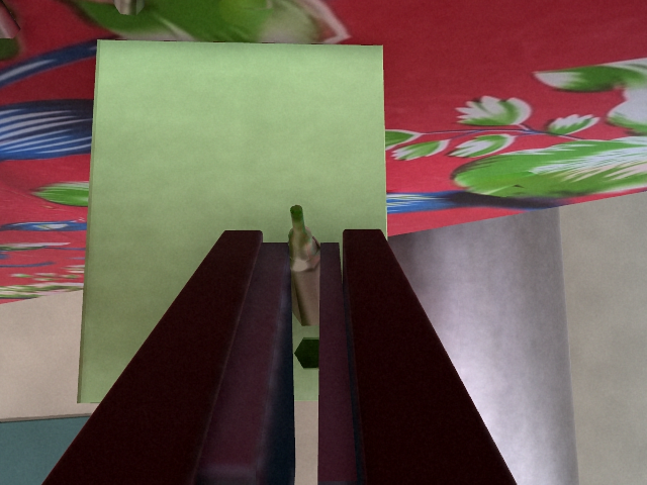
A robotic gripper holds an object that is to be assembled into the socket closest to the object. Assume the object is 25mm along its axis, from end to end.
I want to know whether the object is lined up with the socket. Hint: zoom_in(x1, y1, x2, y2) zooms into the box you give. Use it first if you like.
zoom_in(190, 190, 430, 430)
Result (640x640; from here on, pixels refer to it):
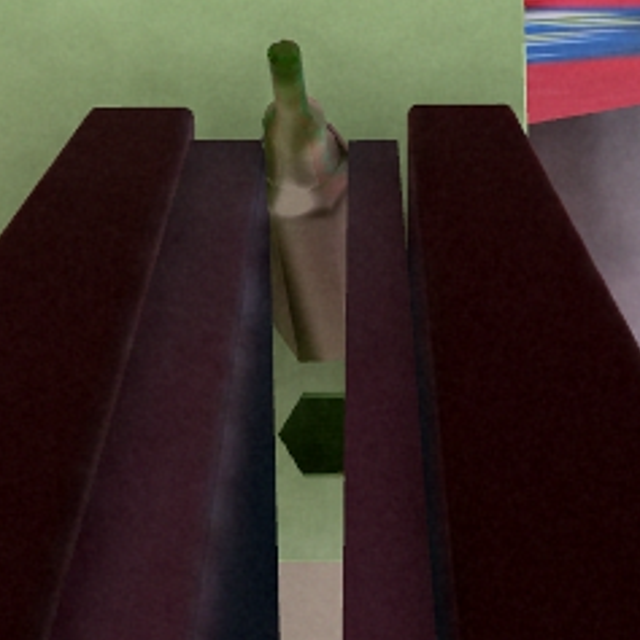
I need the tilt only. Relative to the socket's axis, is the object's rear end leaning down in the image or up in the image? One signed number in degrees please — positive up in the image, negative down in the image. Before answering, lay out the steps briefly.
Leading end at [325, 329]
20 mm back along its center line: [293, 119]
If it were straight, that would be at [347, 293]
The difference has a component of 178.2 px up in the image
At about 26.64 px/mm, that's 178.2 / 26.64 = 6.7 mm
Its rear end leans asin(6.7 / 20) = 20° that way, so its leading end points down in the image
So: 20
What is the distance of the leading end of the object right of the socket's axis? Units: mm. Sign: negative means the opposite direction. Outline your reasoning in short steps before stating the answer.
Leading end at [325, 329], socket at [329, 434]
Gap along the axis ≈ 27.6 mm
Pushed straight in, it lands at [307, 357]
Its miss has a component of 22.2 px left
Scale that way ≈ 15.84 px/mm
Offset = 22.2 / 15.84 = 1.4 mm
So: -1.4
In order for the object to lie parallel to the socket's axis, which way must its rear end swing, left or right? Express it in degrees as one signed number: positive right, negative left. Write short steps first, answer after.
Leading end at [325, 329]
20 mm back along its center line: [293, 119]
If it were straight, that would be at [347, 293]
The difference has a component of 52.6 px left
At about 26.97 px/mm, that's 52.6 / 26.97 = 2.0 mm
Its rear end leans asin(2.0 / 20) = 6° that way, so its leading end points right
So: 6
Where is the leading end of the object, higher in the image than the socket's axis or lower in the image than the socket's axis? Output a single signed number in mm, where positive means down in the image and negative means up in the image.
-4.8
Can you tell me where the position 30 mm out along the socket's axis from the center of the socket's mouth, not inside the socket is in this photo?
[357, 430]
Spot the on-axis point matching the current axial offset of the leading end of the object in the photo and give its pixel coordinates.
[354, 431]
